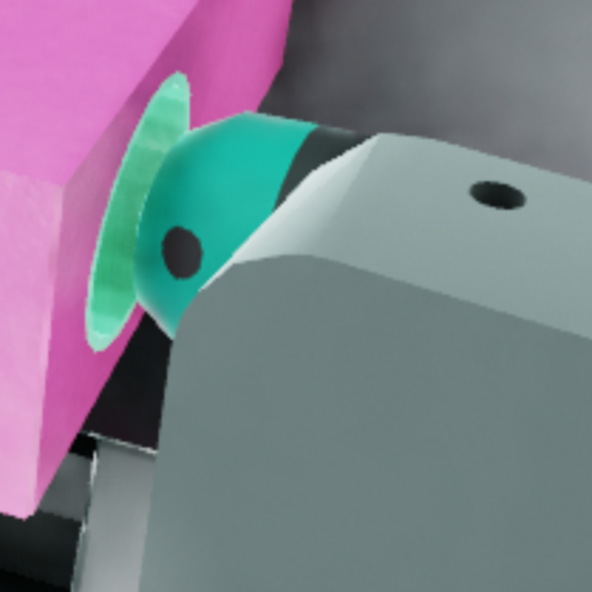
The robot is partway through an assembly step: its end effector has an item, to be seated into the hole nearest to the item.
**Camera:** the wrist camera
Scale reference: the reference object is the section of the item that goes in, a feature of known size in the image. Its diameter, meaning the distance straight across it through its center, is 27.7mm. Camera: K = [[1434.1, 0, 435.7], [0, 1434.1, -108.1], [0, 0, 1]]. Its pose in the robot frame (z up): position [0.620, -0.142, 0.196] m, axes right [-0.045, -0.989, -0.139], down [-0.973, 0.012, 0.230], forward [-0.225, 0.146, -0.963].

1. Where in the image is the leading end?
x=154, y=213
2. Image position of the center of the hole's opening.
x=142, y=209
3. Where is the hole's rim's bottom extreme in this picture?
x=102, y=339
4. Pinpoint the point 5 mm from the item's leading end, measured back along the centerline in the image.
x=195, y=223
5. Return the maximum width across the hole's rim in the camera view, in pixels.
262
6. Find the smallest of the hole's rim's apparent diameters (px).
57
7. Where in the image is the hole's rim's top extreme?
x=179, y=85
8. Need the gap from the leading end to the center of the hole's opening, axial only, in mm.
2.1
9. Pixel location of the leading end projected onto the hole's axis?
x=159, y=213
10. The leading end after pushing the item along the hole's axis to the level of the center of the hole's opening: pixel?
x=136, y=208
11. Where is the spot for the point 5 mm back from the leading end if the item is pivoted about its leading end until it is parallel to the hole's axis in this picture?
x=196, y=224
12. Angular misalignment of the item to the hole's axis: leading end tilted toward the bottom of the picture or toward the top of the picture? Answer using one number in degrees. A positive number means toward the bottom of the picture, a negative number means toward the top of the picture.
+1
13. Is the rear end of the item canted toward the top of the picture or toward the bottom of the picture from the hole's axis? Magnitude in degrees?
1 degree up
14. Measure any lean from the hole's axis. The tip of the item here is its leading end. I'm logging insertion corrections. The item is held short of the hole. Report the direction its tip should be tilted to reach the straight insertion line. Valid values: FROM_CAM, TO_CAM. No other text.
TO_CAM
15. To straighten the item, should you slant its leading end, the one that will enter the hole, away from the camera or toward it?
toward
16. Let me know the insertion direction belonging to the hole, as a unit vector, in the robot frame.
[0.25, 0.97, 0.00]
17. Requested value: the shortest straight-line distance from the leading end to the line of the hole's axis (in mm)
2.5
